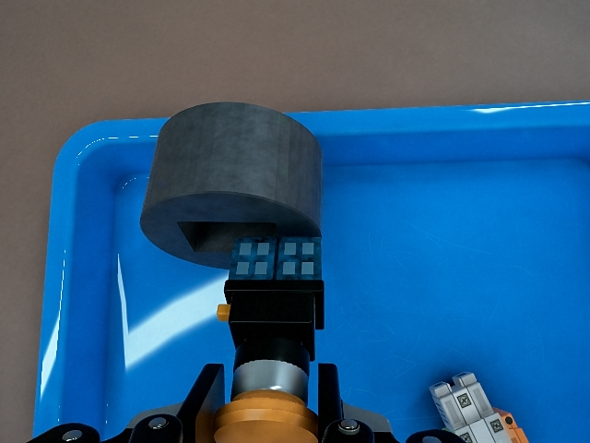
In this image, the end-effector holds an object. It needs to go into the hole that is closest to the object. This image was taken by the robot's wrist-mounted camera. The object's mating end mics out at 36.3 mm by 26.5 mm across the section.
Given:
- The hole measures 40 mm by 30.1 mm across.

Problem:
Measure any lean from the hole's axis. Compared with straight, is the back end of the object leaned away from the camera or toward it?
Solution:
Toward the camera
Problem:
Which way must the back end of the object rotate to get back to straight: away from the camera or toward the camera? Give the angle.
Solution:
Away from the camera, 17°
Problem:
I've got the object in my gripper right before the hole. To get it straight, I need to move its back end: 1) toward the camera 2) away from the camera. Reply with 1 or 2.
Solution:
2
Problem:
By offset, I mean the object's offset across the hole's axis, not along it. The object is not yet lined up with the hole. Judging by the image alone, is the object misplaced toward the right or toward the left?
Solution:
Toward the right
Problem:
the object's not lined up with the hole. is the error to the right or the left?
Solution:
to the right
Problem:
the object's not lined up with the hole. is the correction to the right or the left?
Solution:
to the left
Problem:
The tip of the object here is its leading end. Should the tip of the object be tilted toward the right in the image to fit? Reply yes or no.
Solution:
no
